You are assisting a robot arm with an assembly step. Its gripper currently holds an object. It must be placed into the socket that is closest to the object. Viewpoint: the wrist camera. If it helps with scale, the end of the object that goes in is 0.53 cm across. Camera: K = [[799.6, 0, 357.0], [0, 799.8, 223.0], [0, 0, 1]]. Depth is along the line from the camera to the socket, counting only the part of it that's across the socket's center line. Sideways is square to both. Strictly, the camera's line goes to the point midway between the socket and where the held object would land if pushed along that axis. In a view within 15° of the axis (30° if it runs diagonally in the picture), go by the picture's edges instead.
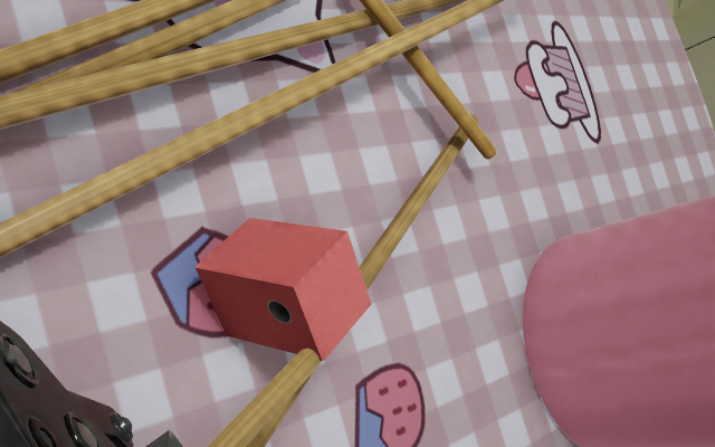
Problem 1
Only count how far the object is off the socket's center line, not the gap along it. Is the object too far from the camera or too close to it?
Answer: Too close to the camera, by 10.4 mm.
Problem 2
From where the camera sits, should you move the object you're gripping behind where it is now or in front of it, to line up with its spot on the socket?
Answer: Behind
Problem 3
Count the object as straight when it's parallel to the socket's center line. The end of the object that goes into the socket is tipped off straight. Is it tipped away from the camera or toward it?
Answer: away
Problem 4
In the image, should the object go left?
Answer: Yes
